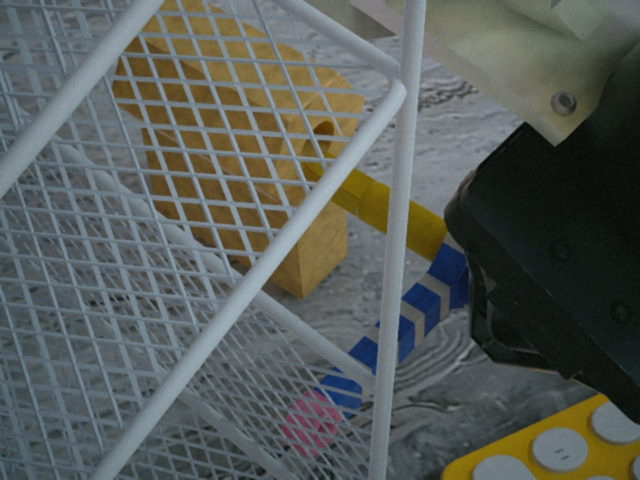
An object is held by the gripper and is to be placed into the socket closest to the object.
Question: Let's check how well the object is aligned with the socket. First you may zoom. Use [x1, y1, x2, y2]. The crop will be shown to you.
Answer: [270, 70, 410, 210]
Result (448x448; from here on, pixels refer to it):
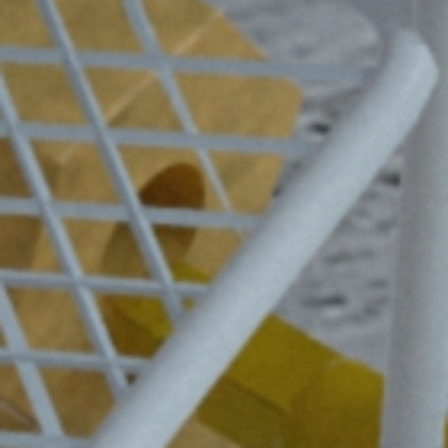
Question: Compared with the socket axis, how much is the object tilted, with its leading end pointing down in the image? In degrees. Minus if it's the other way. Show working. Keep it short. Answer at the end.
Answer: Leading end at x=133, y=307
20 mm back along its center line: x=313, y=414
If it were straight, that would be at x=314, y=411
The difference has a component of 3.6 px down in the image
At about 11.64 px/mm, that's 3.6 / 11.64 = 0.3 mm
Its back end leans asin(0.3 / 20) = 1° that way, so its leading end points up in the image
So: -1
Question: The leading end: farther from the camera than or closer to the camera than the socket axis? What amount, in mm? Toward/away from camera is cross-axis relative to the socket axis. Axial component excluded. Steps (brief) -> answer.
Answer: Leading end at x=133, y=307, socket at x=151, y=239
Gap along the axis ≈ 0.1 mm
Pushed straight in, it lands at x=132, y=307
Its miss has a component of 16.9 px farther from the camera
Scale that way ≈ 5.12 px/mm
Offset = 16.9 / 5.12 = 3.3 mm
So: Farther, 3.3 mm
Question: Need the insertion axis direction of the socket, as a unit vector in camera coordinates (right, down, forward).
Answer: [-0.78, -0.46, 0.42]
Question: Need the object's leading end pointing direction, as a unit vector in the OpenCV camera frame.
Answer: [-0.77, -0.48, 0.42]
